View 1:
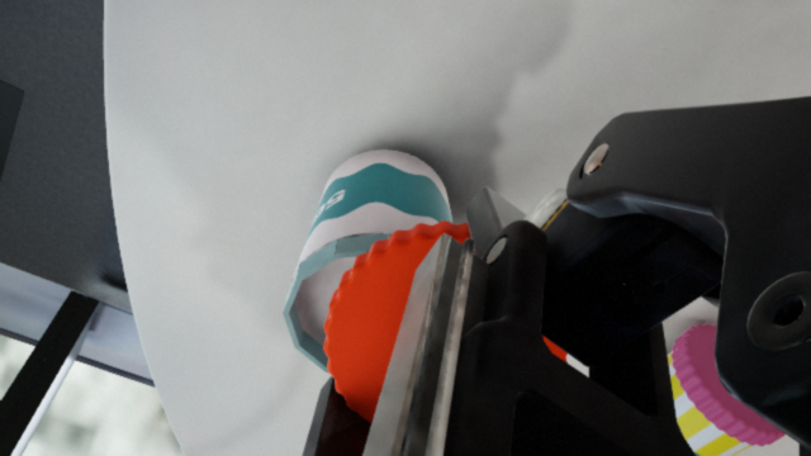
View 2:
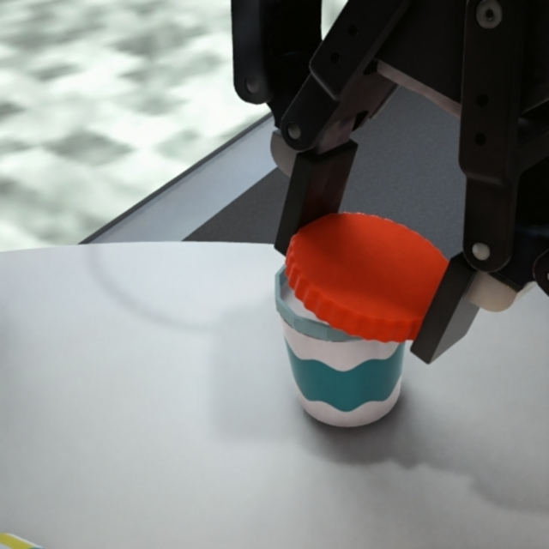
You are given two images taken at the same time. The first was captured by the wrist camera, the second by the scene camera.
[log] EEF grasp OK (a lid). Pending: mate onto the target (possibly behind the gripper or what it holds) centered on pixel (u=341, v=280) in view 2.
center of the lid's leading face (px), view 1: x=445, y=331
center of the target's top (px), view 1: x=377, y=322
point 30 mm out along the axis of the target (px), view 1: x=371, y=425
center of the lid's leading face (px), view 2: x=367, y=282
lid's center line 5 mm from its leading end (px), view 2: x=371, y=270
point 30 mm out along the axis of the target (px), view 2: x=337, y=205
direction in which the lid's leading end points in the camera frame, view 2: [-0.20, 0.75, 0.63]
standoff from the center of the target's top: 12.3 mm
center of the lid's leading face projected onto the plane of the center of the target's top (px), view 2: x=368, y=312
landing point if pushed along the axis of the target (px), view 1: x=443, y=293

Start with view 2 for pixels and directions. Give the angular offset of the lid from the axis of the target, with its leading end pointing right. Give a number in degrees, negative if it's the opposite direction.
-17

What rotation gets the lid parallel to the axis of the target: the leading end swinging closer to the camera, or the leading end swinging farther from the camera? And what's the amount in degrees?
0°

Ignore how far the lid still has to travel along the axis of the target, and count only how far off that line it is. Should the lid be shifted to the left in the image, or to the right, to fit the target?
It should be shifted to the left.

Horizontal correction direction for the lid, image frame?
left

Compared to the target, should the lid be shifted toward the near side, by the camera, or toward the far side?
Toward the far side, 16.4 mm.

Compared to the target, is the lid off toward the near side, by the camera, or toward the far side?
Toward the near side, 16.4 mm.

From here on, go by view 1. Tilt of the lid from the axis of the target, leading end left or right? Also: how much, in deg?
right, 1°

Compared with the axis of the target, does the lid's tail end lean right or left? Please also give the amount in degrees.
left, 1°
